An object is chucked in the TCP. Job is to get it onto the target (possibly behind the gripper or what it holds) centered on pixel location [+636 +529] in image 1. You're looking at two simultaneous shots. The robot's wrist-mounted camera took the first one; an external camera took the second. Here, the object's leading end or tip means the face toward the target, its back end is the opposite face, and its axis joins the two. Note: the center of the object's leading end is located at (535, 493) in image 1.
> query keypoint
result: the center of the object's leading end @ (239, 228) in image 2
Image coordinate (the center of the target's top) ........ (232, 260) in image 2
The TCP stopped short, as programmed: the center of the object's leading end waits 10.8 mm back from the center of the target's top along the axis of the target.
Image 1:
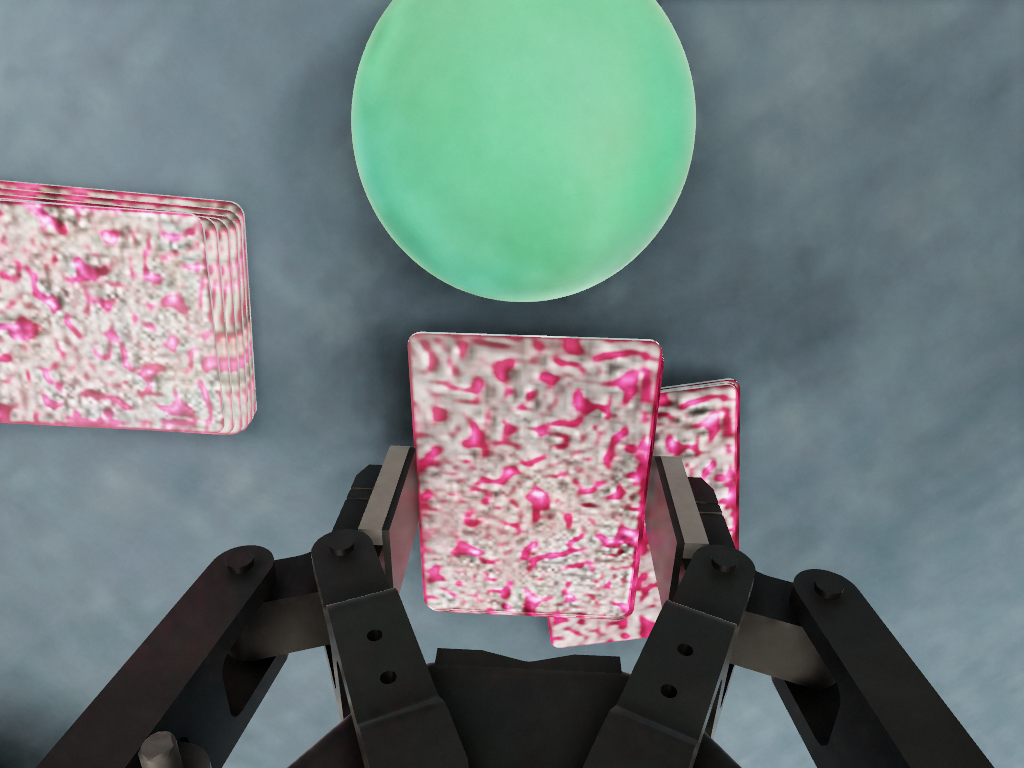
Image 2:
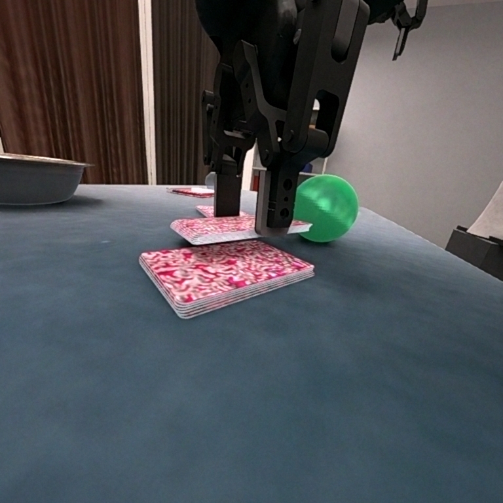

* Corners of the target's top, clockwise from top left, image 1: (519, 409), (740, 381), (735, 629), (551, 650)
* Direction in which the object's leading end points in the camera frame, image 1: [0.05, -0.49, 0.87]
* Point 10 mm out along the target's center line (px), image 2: (234, 244)
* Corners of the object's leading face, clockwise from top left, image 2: (169, 226), (264, 219), (311, 230), (194, 245)
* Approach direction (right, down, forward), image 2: [-0.12, 0.94, 0.33]
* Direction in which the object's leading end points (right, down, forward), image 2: [-0.02, 0.96, 0.29]
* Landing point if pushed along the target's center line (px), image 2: (238, 242)
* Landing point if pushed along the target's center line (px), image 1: (532, 471)

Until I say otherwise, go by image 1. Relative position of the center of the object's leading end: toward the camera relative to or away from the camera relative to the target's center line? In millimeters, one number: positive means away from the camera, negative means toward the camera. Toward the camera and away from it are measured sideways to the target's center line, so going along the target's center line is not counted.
-27

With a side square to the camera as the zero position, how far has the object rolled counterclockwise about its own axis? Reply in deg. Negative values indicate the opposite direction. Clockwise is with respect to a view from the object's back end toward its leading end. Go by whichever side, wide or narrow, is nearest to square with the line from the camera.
+0.2

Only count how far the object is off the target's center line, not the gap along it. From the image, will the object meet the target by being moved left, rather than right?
No

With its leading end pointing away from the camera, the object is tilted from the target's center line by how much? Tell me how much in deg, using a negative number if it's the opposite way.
-2.3

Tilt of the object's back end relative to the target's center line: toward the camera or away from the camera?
Away

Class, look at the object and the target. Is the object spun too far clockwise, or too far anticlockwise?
clockwise

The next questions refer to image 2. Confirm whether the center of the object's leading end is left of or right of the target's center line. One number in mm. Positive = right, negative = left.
+2

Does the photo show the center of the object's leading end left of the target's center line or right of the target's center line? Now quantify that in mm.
2 mm right
